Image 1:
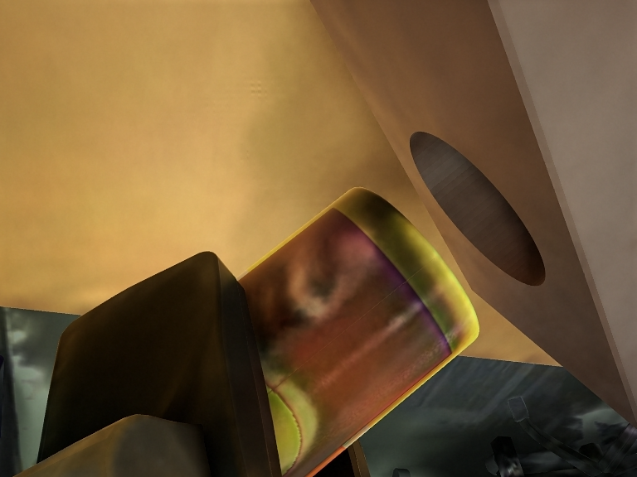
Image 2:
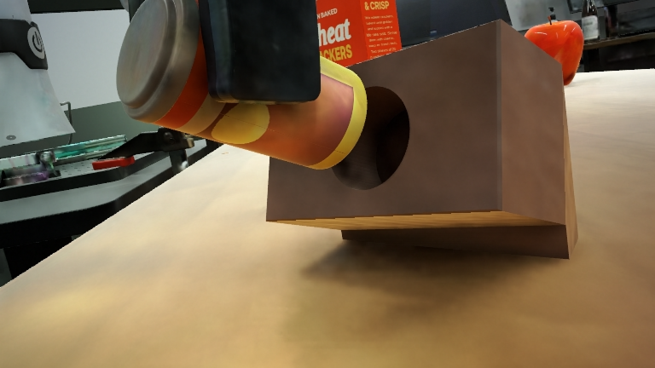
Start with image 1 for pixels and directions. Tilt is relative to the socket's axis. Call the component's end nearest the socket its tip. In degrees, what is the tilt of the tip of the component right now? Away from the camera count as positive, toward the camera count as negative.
+5°

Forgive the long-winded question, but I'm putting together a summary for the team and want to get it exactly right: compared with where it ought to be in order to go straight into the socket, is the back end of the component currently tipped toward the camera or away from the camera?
Toward

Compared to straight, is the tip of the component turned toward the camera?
No

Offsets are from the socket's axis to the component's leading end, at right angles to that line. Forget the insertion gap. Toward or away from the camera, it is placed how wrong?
Too much toward the camera

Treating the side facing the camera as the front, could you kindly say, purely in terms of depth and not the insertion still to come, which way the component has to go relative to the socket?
Toward the back

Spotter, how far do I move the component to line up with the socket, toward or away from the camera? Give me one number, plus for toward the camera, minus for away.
-3.4 mm
